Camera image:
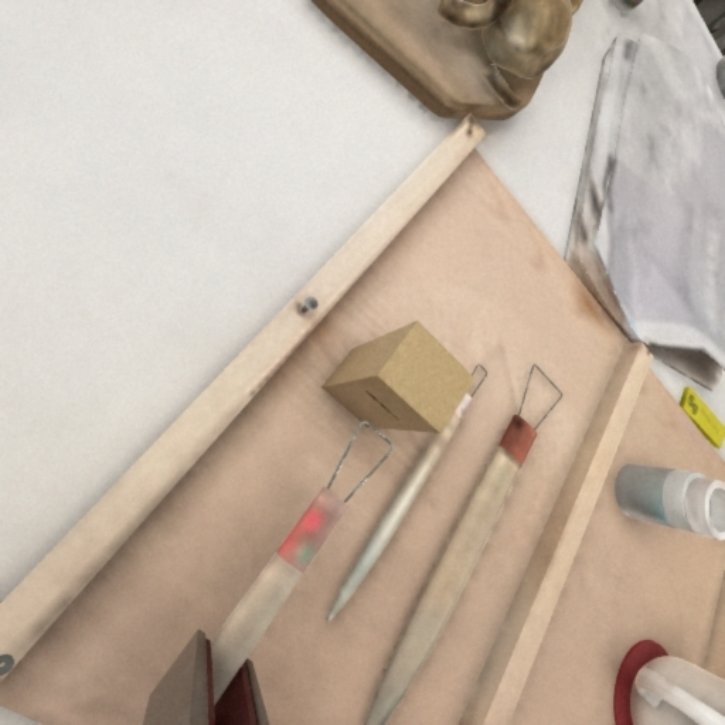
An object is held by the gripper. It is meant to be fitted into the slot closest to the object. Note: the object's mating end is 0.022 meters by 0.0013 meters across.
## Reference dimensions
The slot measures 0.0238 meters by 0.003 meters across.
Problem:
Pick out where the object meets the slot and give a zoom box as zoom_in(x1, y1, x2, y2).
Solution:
zoom_in(260, 350, 490, 580)
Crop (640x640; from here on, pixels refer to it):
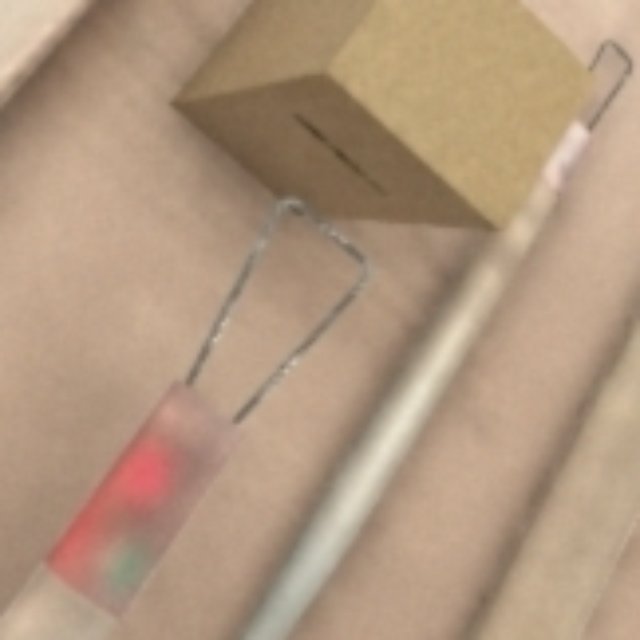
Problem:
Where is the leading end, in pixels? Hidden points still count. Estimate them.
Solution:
[333, 229]
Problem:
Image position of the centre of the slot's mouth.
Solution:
[341, 155]
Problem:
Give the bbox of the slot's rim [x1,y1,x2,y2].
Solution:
[291, 113, 390, 196]
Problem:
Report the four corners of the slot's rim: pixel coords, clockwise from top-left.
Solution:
[291, 114], [298, 113], [390, 196], [382, 195]
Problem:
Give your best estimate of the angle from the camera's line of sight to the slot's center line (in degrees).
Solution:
72.7°
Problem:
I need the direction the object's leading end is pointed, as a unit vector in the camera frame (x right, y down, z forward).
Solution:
[0.58, -0.74, 0.34]
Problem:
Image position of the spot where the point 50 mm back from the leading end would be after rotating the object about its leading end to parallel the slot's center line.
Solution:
[154, 489]
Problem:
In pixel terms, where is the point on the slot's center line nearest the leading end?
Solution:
[298, 215]
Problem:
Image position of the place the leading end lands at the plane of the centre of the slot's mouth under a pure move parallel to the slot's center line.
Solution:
[376, 166]
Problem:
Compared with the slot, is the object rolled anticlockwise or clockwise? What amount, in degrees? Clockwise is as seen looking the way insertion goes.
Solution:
0.0°
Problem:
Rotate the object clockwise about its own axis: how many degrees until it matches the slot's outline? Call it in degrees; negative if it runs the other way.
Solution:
0.0
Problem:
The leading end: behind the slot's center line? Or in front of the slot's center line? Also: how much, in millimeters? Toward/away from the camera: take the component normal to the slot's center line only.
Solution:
Unclear from this view: somewhere between 11.0 mm in front and 0.0 mm. I'd look again from closer, or from another side.
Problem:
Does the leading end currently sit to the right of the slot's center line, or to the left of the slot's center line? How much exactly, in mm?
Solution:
Right, 6.2 mm
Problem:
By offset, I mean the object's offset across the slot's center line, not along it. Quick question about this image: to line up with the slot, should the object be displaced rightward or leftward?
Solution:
It should be displaced leftward.
